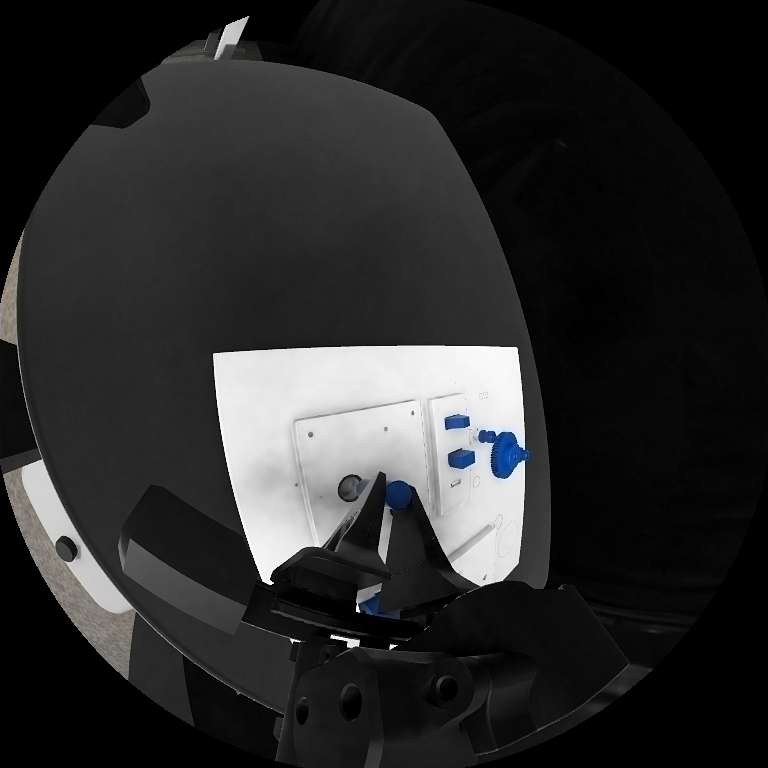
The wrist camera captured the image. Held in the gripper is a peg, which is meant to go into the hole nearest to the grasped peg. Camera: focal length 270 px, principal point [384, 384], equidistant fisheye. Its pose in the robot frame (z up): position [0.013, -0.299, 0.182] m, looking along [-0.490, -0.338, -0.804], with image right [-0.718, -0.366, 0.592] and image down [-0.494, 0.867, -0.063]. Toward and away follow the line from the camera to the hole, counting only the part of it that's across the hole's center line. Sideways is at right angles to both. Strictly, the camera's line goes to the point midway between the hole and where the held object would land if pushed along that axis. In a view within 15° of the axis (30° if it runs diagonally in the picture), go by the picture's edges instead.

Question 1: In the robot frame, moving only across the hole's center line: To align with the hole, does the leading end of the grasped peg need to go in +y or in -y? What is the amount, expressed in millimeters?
+y, 4.1 mm

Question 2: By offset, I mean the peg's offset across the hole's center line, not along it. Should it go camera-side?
Yes.

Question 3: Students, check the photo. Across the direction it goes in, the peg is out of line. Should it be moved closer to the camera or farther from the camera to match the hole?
Closer

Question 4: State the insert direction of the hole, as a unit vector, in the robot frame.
[0.00, 0.00, -1.00]

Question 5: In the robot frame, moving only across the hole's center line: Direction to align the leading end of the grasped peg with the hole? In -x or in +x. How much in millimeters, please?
+x, 3.2 mm

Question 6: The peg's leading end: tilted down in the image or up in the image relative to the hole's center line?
down

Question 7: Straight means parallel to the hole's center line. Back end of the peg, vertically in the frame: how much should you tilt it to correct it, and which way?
5°, down

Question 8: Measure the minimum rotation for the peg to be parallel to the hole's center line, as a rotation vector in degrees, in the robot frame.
[-6, -17, 0]

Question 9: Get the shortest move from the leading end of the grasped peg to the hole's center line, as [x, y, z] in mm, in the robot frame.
[3.2, 4.1, 0.0]

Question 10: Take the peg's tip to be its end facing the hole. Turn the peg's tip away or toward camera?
toward
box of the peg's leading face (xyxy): [355, 478, 377, 501]
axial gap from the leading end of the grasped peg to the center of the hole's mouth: 14.5 mm
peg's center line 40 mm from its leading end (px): [391, 494]
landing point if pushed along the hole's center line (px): [356, 484]
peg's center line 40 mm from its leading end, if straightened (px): [404, 506]
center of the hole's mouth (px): [350, 488]
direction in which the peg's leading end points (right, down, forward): [-0.39, 0.29, 0.87]
